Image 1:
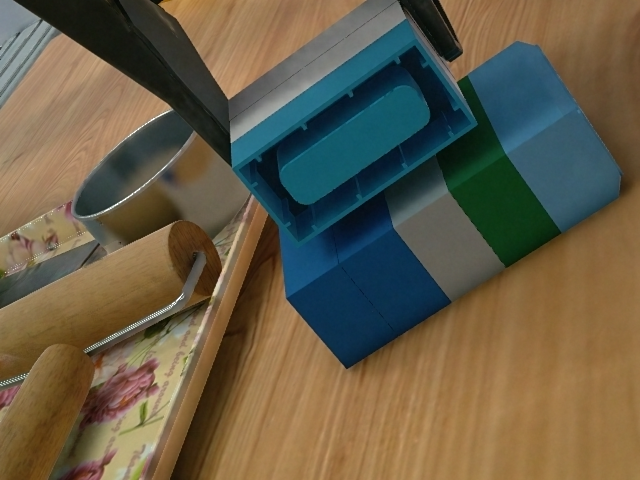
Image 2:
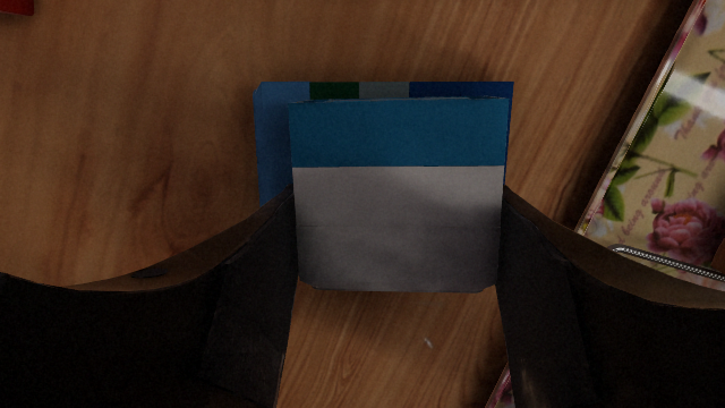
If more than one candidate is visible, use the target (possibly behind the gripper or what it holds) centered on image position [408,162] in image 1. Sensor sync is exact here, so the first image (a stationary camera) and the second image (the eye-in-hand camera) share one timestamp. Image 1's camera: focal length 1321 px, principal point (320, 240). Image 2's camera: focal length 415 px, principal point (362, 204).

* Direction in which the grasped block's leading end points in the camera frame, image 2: [0.09, -0.28, 0.96]

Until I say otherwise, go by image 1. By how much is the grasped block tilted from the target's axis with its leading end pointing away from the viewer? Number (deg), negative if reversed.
-1
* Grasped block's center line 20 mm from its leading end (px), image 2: (396, 191)
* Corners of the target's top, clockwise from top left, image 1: (275, 203), (520, 36), (569, 112), (284, 299)
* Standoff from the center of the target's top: 8 mm

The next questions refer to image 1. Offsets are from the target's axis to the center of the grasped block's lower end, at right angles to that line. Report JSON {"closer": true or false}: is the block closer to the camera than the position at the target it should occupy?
{"closer": false}
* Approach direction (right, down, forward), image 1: [0.58, 0.70, 0.42]
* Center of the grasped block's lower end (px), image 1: (374, 149)
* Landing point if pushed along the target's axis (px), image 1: (389, 168)
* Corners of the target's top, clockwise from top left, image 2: (256, 81), (515, 80), (500, 245), (266, 238)

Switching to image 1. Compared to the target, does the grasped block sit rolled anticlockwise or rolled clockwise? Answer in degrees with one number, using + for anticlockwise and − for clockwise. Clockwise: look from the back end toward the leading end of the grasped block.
1
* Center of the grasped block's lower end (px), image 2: (396, 178)
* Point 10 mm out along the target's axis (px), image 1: (390, 138)
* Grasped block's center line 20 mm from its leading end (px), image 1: (337, 100)
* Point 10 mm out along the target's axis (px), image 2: (380, 169)
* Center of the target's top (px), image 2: (381, 165)
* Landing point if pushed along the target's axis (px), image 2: (396, 174)
